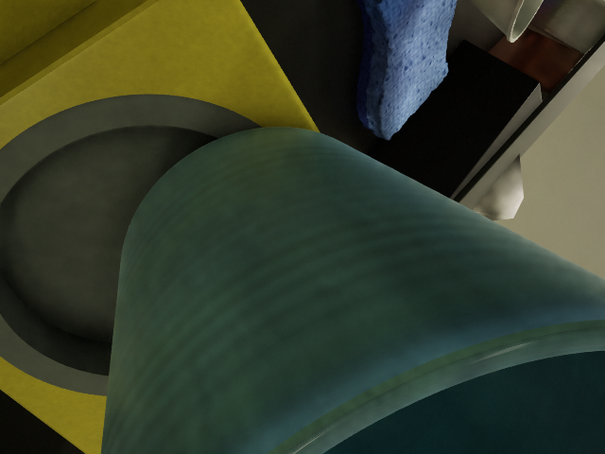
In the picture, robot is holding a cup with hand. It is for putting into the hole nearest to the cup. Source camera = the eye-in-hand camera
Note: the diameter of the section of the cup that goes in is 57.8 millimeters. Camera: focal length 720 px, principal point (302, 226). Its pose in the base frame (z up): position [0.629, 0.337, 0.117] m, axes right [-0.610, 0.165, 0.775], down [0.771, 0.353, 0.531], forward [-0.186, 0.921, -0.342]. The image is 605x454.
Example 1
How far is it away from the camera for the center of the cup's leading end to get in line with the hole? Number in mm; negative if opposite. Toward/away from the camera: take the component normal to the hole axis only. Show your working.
Leading end at (262, 257), hole at (149, 264)
Gap along the axis ≈ 3.0 mm
Pushed straight in, it lands at (259, 248)
Its miss has a component of 13.2 px away from the camera
Scale that way ≈ 4.14 px/mm
Offset = 13.2 / 4.14 = 3.2 mm
So: -3.2
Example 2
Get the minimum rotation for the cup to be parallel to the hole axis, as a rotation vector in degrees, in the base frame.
[-2, 4, 4]
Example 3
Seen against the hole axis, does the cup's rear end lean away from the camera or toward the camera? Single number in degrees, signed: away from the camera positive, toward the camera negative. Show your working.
If it were straight, the cup would be seen about 37° from end-on
It's seen about 33° from end-on
Its rear end leans 37 - 33 = 4° toward the camera, so its leading end points away from the camera
So: -4
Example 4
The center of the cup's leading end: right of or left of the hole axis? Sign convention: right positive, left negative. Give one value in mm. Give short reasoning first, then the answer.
Leading end at (262, 257), hole at (149, 264)
Gap along the axis ≈ 3.0 mm
Pushed straight in, it lands at (259, 248)
Its miss has a component of 110.7 px right
Scale that way ≈ 5.12 px/mm
Offset = 110.7 / 5.12 = 21.6 mm
So: +21.6
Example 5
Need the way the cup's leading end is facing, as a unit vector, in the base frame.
[-0.31, 0.57, -0.77]
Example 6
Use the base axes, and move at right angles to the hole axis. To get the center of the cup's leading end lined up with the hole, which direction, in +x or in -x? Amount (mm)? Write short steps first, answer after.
Move right ≈ -21.6 mm, along [-0.80, 0.20, 0.56]
Move away from the camera ≈ -3.2 mm, along [0.44, 0.83, 0.34]
x: -21.6 × -0.8 + -3.2 × 0.44 = 15.9 mm
So: +x, 15.9 mm
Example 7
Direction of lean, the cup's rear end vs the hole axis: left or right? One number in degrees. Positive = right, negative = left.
+4
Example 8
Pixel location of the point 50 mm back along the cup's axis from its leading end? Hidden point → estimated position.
(358, 429)
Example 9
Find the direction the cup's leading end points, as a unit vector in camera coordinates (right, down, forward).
[-0.31, -0.44, 0.84]
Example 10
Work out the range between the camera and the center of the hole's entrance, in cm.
14.3 cm
